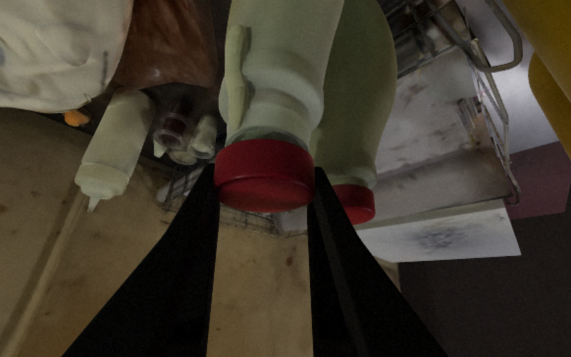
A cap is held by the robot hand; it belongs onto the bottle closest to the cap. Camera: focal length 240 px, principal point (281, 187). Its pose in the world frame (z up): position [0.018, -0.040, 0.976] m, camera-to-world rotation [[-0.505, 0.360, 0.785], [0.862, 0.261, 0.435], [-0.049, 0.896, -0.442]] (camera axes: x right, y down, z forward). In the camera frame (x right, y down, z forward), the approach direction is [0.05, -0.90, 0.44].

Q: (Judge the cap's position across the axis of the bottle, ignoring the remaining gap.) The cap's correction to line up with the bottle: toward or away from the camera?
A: Toward
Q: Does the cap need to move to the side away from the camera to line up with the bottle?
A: No
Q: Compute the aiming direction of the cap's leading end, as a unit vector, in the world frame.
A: [-0.02, -0.07, -1.00]
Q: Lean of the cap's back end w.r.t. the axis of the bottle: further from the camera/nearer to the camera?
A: further
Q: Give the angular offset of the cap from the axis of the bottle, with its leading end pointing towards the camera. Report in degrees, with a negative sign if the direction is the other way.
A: +3
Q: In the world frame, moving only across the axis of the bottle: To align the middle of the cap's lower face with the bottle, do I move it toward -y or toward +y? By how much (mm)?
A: 1.0 mm -y
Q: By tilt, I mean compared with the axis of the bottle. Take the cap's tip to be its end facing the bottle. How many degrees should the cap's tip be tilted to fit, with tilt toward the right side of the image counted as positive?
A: 3°
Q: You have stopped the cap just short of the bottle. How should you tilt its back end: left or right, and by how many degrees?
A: Left, 3°
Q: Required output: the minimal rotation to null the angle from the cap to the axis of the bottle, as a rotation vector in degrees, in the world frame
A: [4, -1, 0]
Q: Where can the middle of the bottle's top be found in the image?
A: (265, 154)
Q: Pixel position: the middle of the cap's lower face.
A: (265, 166)
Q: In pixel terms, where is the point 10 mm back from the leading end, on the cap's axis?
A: (264, 189)
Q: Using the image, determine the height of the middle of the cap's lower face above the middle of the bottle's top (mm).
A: 4.6
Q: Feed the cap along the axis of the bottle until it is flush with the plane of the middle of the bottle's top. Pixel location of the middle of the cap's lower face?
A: (266, 156)
